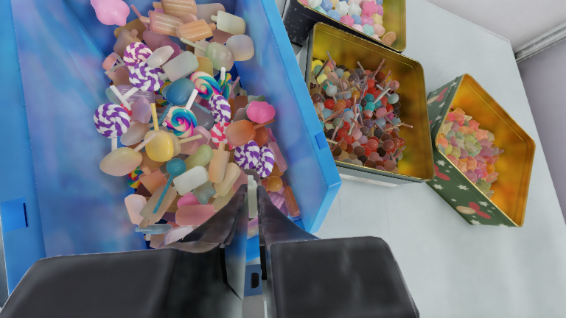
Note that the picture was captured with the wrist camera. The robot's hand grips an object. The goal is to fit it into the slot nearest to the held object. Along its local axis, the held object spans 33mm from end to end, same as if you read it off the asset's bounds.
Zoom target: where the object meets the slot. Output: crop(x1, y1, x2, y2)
crop(120, 100, 330, 310)
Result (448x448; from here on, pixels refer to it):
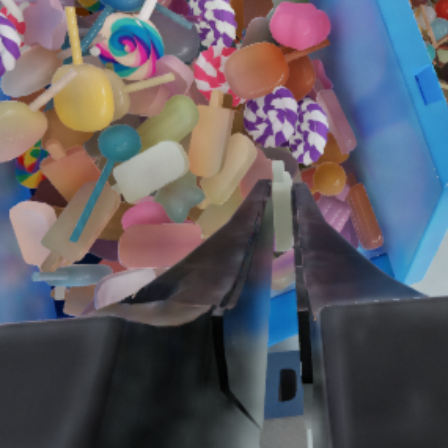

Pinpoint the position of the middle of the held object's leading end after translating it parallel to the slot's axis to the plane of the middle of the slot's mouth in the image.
[292, 381]

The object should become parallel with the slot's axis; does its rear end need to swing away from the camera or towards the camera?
Away

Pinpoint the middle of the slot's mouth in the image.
[287, 384]

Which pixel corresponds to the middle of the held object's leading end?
[284, 244]

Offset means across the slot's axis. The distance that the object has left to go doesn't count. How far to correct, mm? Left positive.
1.6 mm

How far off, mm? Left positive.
-1.6 mm

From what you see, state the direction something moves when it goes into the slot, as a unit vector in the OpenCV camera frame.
[0.01, 0.97, 0.24]

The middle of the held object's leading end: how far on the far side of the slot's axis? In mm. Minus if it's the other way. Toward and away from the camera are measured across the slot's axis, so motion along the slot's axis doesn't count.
1.0
